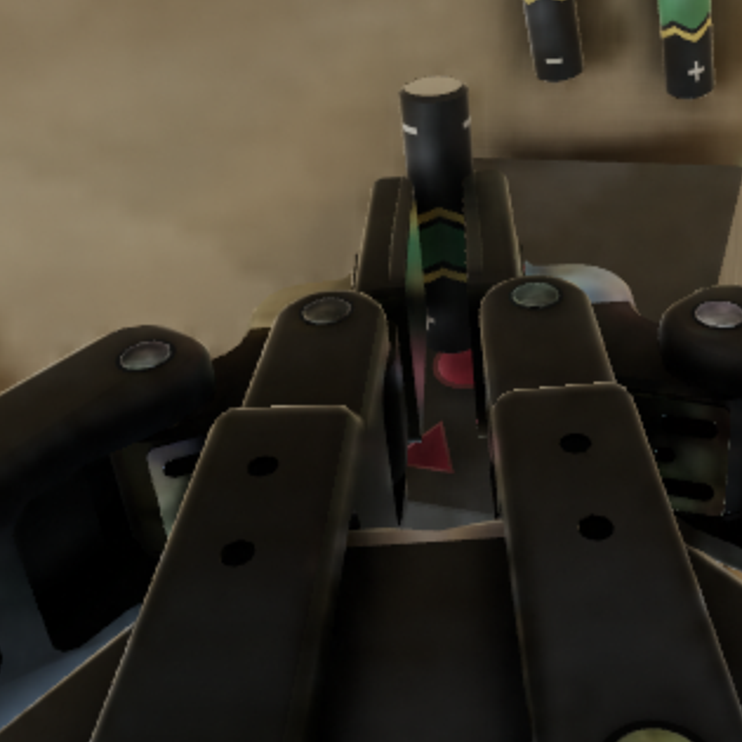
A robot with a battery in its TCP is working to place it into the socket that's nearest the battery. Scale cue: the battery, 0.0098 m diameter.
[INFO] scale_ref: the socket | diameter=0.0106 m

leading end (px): [454, 346]
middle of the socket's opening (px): [471, 360]
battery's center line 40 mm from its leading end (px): [434, 109]
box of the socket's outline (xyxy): [438, 338, 503, 384]
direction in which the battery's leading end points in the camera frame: [0.05, 0.88, 0.47]
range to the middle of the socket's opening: 15.8 cm
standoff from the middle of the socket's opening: 2.2 mm
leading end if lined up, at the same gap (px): [468, 350]
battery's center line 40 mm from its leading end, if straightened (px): [400, 127]
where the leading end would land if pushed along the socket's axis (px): [456, 356]

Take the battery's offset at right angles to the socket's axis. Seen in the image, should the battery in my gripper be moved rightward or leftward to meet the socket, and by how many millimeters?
Rightward, 2.1 mm

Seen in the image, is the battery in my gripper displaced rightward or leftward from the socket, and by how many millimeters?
Leftward, 2.1 mm

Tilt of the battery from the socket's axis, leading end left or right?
left

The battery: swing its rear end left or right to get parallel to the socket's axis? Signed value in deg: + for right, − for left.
-8

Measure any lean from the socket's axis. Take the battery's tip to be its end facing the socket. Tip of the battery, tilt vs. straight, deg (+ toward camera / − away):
6°

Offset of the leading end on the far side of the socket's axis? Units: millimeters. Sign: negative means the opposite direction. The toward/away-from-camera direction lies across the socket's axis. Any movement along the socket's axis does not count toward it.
1.9

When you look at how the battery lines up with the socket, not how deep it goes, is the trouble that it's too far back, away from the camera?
Yes
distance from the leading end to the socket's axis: 2.8 mm
